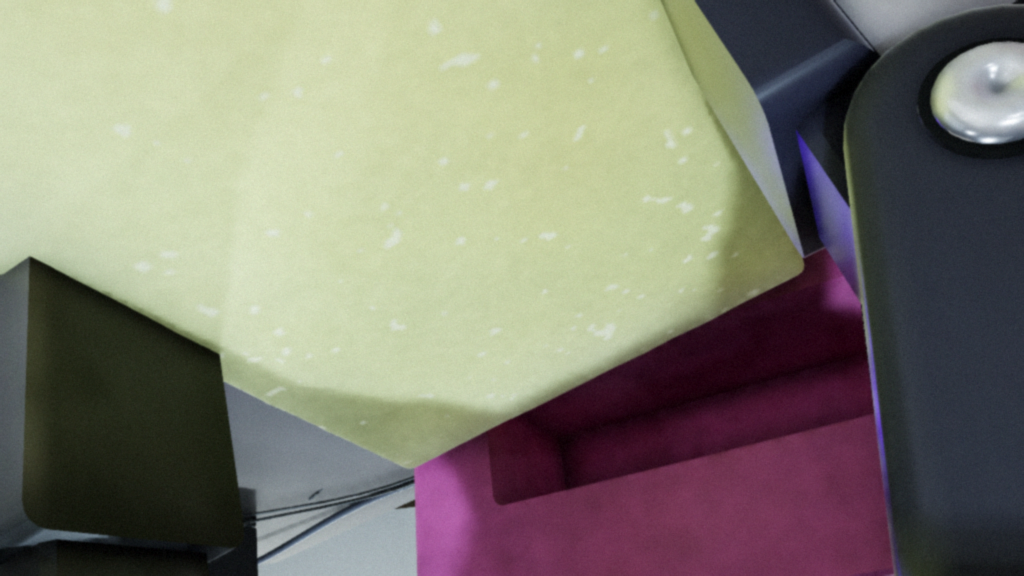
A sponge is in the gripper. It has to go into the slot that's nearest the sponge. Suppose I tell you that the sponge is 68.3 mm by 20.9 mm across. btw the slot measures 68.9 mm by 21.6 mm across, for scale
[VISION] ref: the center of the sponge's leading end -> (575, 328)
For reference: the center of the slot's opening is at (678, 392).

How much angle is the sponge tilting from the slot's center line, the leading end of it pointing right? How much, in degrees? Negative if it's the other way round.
-0.7
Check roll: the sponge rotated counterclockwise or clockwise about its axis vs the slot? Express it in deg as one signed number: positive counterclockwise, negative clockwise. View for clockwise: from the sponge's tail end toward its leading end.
+11.0
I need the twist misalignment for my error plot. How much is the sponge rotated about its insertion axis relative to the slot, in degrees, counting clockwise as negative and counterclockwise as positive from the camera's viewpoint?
11.0°
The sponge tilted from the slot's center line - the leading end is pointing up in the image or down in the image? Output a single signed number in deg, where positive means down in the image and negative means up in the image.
+1.4
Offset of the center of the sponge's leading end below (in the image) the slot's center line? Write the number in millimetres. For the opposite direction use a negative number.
-9.2
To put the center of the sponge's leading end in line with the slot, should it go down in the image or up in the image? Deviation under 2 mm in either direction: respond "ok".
Down
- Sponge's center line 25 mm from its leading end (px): (501, 250)
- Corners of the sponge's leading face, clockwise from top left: (391, 370), (745, 176), (810, 274), (410, 475)
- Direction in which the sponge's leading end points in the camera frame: [0.46, 0.45, 0.77]
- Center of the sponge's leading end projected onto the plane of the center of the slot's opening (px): (602, 354)
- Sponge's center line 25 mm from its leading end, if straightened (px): (499, 254)
